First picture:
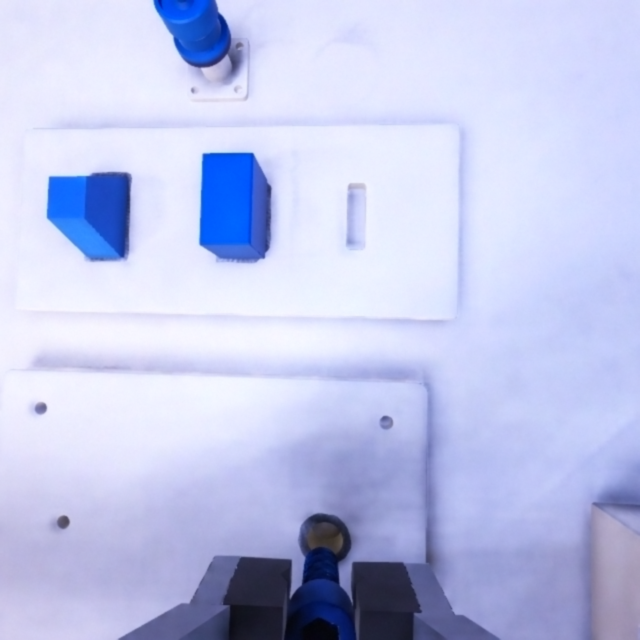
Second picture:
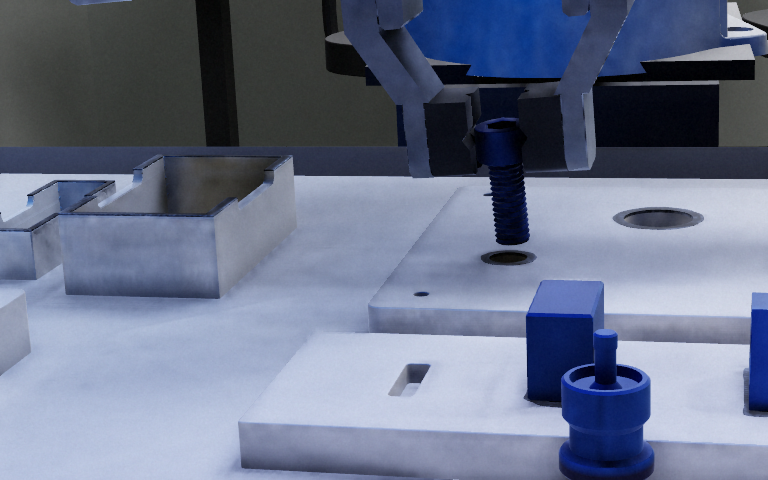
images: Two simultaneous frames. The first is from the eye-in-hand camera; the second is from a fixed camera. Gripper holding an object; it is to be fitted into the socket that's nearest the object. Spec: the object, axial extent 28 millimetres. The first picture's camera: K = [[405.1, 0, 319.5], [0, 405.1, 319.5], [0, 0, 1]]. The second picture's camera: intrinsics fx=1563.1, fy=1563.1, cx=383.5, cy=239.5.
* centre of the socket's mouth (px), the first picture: (324, 540)
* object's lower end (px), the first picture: (321, 563)
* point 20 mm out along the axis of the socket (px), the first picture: (318, 591)
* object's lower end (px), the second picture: (513, 240)
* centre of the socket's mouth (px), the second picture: (508, 257)
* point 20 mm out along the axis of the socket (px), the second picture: (506, 173)
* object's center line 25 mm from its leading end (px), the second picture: (502, 137)
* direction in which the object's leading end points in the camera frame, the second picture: [0.12, 0.94, 0.33]
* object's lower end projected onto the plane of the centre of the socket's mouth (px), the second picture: (513, 252)
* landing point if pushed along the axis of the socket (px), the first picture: (321, 557)

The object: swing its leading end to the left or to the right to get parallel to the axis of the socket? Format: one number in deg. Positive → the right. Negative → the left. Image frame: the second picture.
-4

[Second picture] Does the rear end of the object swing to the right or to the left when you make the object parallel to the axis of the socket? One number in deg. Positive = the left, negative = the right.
-4

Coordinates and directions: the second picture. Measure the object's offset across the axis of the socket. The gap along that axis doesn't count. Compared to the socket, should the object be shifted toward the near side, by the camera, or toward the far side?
Toward the near side, 3.9 mm.

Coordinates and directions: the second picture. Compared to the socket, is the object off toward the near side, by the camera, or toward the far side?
Toward the far side, 3.9 mm.

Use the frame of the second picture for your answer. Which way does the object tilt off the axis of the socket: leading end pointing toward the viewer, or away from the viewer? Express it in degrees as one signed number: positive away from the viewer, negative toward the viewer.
4

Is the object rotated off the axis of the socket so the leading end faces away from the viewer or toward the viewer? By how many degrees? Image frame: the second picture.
away, 4 deg
